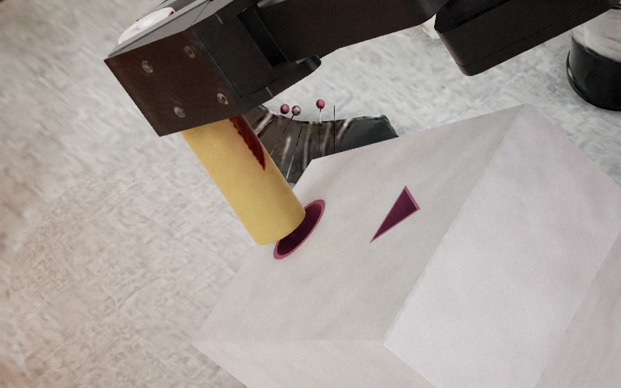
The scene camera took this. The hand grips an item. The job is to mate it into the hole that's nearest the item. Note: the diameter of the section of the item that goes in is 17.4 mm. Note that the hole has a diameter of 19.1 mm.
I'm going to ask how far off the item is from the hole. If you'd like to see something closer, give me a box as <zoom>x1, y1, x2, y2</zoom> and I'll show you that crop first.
<zoom>140, 60, 400, 320</zoom>
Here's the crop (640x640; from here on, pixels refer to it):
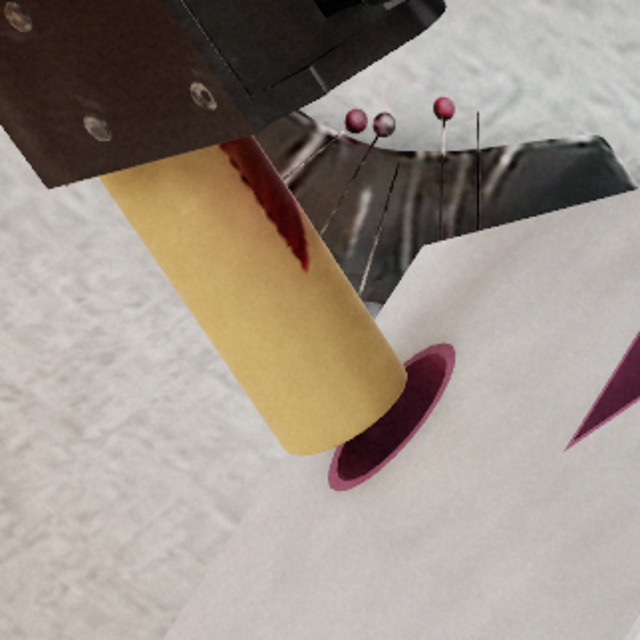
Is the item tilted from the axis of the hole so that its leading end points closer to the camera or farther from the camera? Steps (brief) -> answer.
If it were straight, the item would be seen about 73° from end-on
It's seen about 68° from end-on
Its back end leans 73 - 68 = 5° closer to the camera, so its leading end points farther from the camera
So: farther
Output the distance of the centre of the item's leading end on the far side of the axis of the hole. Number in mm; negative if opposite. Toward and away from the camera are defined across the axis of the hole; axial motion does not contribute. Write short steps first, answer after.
Leading end at [345, 410], hole at [391, 416]
Gap along the axis ≈ 5.2 mm
Pushed straight in, it lands at [378, 437]
Its miss has a component of 3.2 px closer to the camera
Scale that way ≈ 2.63 px/mm
Offset = 3.2 / 2.63 = 1.2 mm
So: -1.2
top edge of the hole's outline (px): [442, 353]
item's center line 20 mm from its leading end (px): [256, 277]
